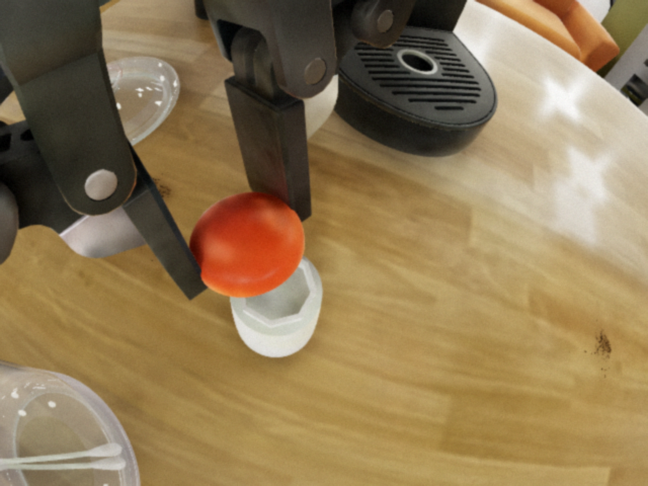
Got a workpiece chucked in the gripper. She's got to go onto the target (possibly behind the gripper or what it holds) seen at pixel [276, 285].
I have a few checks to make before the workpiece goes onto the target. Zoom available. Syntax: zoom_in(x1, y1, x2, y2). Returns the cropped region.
zoom_in(140, 130, 360, 350)
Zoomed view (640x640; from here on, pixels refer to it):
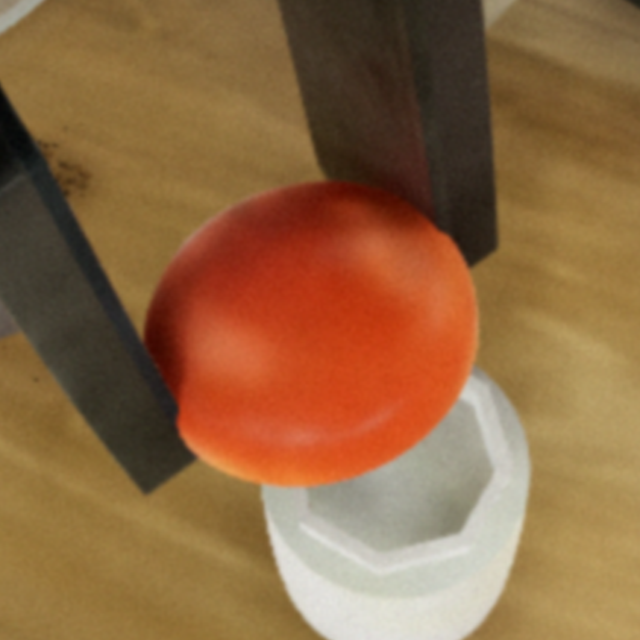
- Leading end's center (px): [313, 338]
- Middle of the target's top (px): [395, 451]
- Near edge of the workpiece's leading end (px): [317, 487]
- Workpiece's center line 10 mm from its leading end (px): [288, 266]
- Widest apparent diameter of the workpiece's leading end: 328 px
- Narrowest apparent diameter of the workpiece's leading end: 264 px
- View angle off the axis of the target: 17°
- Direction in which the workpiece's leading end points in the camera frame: [0.02, 0.58, 0.81]
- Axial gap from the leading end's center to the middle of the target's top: 15 mm
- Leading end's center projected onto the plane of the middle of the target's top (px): [323, 397]
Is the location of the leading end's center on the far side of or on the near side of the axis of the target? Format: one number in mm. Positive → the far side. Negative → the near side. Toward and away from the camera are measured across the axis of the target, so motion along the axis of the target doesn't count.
6
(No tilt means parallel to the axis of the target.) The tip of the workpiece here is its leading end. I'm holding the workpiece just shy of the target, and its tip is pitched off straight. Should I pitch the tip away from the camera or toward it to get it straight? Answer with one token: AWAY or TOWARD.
AWAY
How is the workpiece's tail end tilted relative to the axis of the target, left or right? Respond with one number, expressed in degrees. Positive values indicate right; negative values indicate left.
-7
